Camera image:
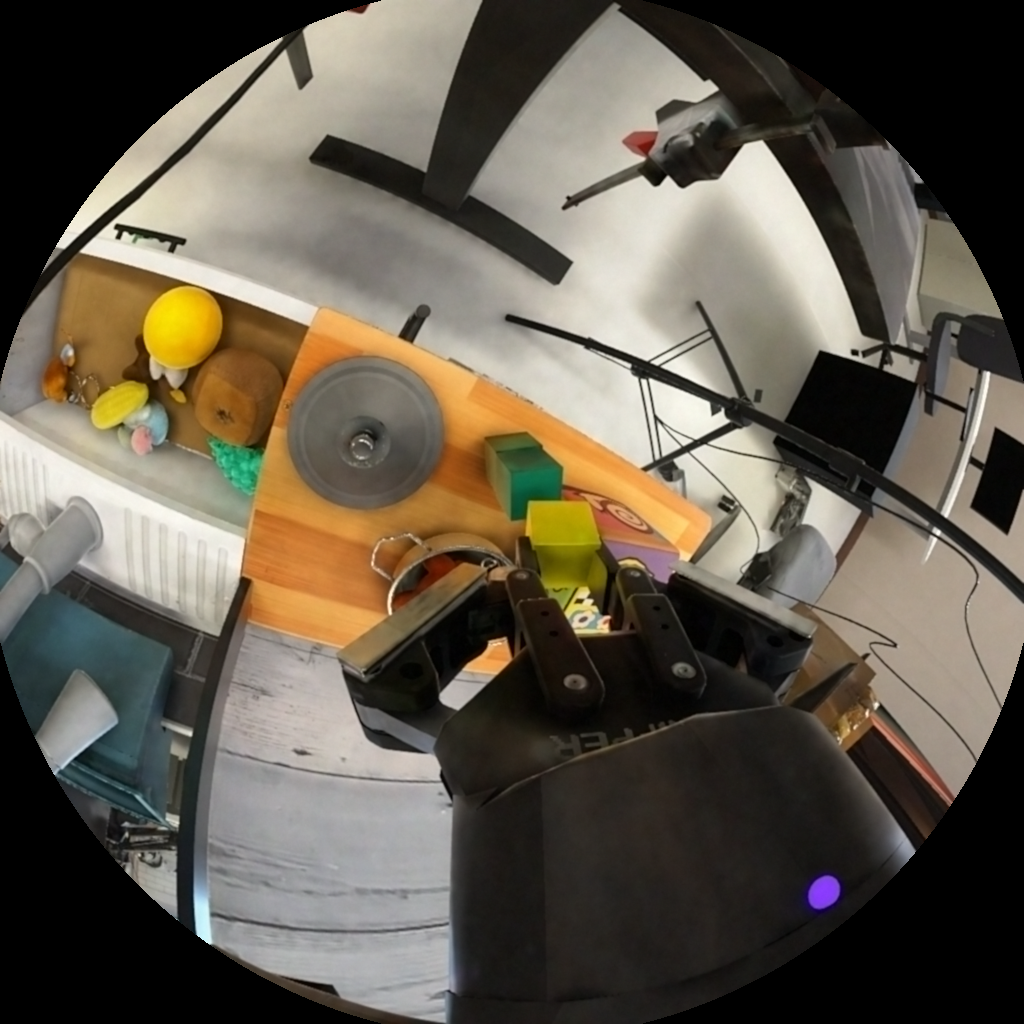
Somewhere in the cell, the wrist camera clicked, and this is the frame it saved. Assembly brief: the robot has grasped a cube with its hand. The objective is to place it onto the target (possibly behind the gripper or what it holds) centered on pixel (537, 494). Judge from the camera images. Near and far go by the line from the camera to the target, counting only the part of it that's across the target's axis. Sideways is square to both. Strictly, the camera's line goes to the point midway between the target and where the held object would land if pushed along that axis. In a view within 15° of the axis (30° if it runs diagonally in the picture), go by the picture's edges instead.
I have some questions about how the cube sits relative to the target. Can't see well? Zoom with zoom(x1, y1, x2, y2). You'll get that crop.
zoom(480, 420, 650, 590)
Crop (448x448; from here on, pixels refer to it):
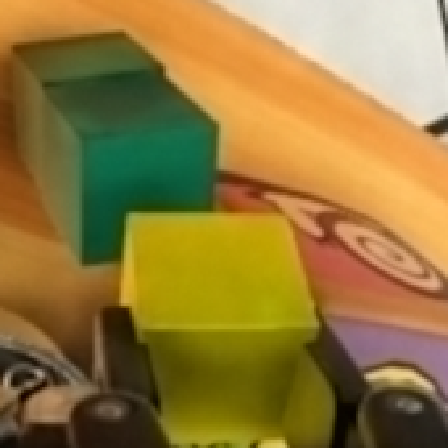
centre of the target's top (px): [150, 197]
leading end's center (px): [198, 274]
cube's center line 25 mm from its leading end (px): [216, 374]
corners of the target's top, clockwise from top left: [80, 138], [222, 122], [212, 249], [79, 270]
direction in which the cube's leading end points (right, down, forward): [-0.03, -0.66, 0.75]
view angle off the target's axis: 34.3°
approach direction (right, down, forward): [-0.30, -0.48, 0.83]
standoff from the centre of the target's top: 20.1 mm
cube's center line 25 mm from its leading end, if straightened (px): [256, 349]
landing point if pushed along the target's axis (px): [160, 225]
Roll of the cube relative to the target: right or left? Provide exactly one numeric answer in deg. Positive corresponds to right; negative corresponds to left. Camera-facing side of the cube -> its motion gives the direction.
-0.2
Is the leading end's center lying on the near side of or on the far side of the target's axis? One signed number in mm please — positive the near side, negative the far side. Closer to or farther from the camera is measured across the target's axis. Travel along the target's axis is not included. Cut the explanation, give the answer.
-7.0
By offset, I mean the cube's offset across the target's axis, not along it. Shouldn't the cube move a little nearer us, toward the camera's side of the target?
Yes
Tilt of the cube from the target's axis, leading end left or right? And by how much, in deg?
right, 18.8°
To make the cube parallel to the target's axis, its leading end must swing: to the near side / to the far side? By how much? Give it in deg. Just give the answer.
far side, 0.4°
